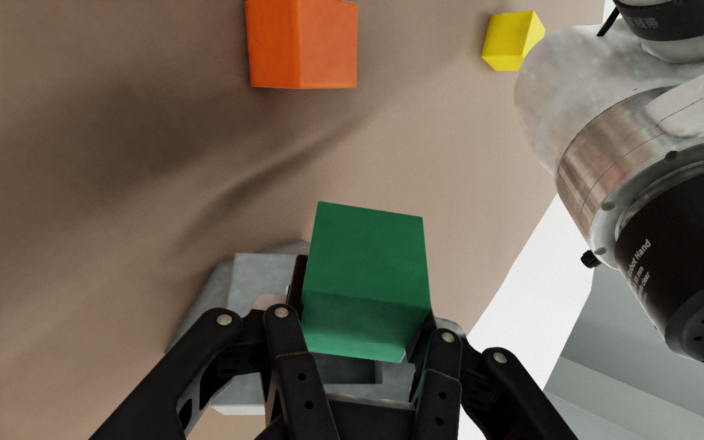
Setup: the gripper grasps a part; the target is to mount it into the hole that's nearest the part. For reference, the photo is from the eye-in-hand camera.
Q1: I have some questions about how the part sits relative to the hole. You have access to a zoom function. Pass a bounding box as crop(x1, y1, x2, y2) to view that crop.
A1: crop(200, 150, 440, 390)
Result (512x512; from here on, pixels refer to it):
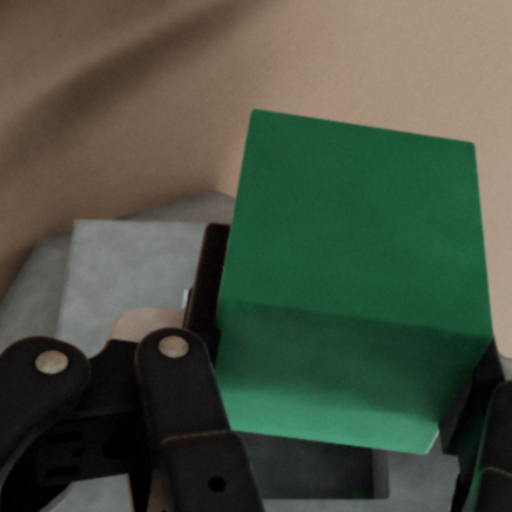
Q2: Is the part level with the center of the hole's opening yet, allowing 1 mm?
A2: no
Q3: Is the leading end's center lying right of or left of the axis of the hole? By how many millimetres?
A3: right, 7.9 mm
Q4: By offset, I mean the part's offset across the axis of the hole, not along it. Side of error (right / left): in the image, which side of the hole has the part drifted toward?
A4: Right
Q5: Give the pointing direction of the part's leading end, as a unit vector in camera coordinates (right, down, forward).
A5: [-0.16, 0.69, 0.71]
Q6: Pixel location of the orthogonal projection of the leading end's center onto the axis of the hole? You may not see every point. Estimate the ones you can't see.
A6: [283, 368]
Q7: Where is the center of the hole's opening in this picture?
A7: [280, 388]
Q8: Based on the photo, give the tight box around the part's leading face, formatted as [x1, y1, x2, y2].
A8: [202, 245, 427, 456]
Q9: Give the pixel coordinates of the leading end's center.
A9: [322, 343]
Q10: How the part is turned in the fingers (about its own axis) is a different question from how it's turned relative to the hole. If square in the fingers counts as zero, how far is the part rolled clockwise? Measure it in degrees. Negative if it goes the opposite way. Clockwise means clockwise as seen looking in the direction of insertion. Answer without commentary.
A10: +0.5
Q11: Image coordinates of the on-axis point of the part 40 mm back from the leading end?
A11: [354, 236]
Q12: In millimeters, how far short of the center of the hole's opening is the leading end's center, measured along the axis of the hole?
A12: 15.0 mm
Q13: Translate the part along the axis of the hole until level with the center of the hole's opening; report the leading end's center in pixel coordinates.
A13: [318, 364]
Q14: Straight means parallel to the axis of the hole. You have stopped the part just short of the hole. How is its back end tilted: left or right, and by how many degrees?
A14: Right, 2.7°
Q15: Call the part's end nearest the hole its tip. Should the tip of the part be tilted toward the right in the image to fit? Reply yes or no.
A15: yes
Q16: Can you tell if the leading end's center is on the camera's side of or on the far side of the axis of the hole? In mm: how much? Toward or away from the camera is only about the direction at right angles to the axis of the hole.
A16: far side, 7.5 mm
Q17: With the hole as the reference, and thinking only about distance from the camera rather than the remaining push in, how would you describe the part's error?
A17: Further from the camera than the target
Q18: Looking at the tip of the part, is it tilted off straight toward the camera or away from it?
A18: Toward
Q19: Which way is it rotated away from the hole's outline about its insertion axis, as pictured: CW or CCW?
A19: CW
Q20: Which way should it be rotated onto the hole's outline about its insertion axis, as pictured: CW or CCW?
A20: CCW
